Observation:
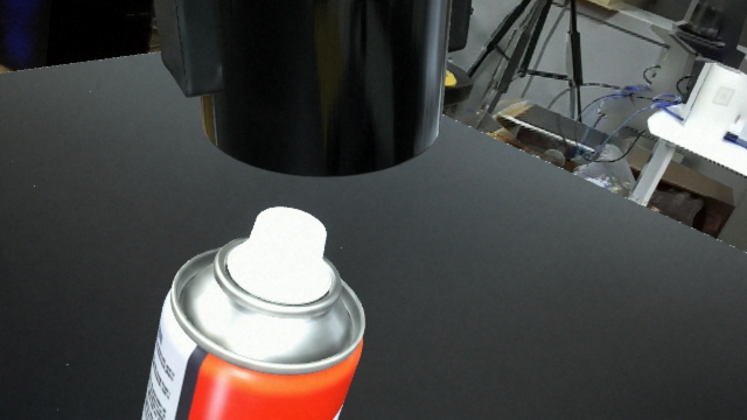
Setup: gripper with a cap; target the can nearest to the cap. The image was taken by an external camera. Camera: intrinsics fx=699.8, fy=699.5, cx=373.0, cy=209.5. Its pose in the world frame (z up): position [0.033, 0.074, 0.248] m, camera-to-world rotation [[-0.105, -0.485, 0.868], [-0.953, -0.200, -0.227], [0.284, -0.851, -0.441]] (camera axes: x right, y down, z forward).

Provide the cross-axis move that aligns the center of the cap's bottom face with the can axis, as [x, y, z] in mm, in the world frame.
[0.0, 0.2, 0.0]
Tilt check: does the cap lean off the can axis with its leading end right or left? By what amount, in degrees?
Right, 14 degrees
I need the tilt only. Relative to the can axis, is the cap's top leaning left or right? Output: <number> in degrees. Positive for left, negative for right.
14
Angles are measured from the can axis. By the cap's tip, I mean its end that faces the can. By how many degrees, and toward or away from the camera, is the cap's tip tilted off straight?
8 degrees, away from the camera.
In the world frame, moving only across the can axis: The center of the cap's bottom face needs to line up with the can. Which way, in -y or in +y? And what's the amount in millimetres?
+y, 0.2 mm
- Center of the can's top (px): (292, 223)
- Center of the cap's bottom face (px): (323, 115)
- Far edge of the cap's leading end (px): (333, 68)
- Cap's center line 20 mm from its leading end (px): (323, 29)
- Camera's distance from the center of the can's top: 17.1 cm
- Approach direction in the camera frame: [-0.28, 0.85, 0.44]
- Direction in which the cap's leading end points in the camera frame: [-0.04, 0.82, 0.57]
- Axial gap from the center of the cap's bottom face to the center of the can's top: 28.9 mm
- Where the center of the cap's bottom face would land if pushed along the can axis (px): (293, 224)
